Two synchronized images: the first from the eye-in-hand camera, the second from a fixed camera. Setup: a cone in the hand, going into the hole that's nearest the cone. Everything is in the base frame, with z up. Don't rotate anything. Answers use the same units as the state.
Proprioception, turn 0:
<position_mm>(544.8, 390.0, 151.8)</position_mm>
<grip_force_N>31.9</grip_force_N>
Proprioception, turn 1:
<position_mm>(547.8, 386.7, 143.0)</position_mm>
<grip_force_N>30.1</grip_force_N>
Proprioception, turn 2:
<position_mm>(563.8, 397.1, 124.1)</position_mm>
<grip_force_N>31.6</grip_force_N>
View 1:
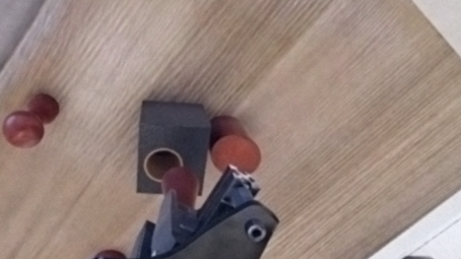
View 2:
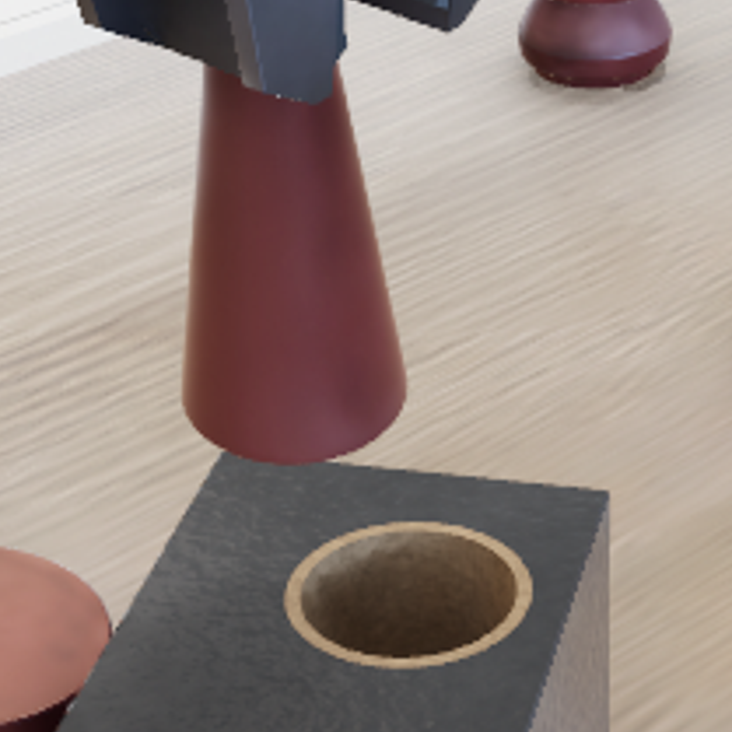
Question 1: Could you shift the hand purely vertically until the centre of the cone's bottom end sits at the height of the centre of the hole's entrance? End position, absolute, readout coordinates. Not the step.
(563.8, 397.1, 95.5)

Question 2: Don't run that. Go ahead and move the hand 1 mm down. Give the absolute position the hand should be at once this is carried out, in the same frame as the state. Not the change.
(563.8, 397.1, 123.1)
